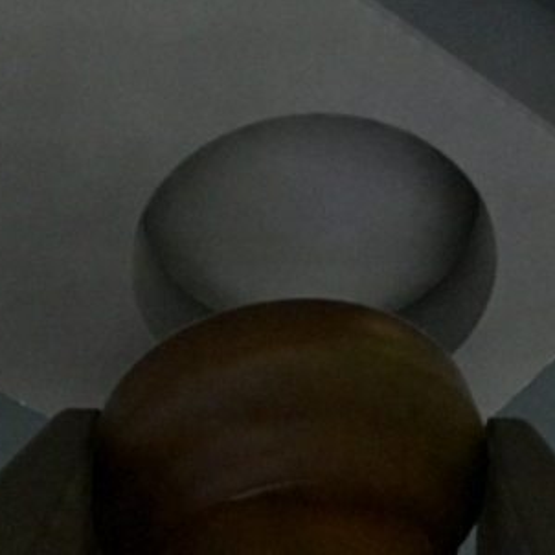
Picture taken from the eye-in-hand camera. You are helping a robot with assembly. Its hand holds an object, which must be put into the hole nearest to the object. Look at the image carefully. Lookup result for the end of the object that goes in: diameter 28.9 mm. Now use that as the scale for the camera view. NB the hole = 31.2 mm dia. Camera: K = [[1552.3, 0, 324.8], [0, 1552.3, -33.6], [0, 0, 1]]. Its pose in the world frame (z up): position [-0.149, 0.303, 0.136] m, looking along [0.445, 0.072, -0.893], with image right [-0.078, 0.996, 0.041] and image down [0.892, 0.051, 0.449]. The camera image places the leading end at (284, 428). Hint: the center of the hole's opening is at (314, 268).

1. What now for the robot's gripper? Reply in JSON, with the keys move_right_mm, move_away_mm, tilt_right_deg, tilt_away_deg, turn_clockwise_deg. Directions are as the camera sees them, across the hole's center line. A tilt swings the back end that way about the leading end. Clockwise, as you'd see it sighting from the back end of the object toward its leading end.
{"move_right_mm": 2.9, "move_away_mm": 0.0, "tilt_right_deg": -4, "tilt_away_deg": -7, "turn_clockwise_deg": 0}
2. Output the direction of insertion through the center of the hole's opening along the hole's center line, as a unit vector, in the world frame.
[0.00, 0.00, -1.00]
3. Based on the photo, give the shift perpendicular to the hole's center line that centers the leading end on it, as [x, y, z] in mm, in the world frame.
[-0.3, 2.9, 0.0]
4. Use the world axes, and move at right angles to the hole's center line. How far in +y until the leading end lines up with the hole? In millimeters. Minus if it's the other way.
3
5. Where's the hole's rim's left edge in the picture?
(130, 277)
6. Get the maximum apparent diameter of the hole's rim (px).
366
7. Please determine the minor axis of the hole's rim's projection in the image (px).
294
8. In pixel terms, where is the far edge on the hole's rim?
(319, 409)
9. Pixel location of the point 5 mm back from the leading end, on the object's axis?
(291, 484)
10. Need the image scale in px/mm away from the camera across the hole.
9.5
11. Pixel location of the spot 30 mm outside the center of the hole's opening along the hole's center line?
(330, 544)
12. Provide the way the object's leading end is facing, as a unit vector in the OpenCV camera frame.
[-0.12, -0.55, 0.83]
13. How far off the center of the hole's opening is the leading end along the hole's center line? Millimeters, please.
19 mm
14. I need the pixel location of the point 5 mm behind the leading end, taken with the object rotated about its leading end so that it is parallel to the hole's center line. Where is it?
(285, 478)
